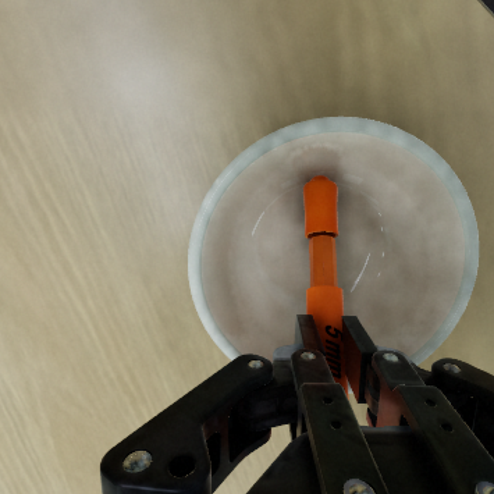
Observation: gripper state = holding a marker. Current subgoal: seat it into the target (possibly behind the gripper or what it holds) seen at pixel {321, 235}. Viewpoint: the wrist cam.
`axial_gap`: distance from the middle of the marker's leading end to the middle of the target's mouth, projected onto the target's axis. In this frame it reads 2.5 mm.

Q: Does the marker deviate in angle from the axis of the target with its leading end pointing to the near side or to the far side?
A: Far side
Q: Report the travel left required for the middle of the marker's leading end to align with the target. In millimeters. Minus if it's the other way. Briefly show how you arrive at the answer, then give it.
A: Leading end at (322, 240), target at (321, 235)
Gap along the axis ≈ 2.5 mm
Pushed straight in, it lands at (322, 235)
Its miss has a component of 0.5 px right
Scale that way ≈ 1.93 px/mm
Offset = 0.5 / 1.93 = 0.3 mm
Answer: 0.3
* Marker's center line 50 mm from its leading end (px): (325, 337)
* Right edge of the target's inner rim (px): (336, 235)
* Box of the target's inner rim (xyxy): [307, 231, 335, 239]
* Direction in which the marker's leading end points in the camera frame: [0.03, -0.93, 0.36]
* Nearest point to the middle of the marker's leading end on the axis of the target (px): (321, 240)
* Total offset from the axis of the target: 0.3 mm
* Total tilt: 6°
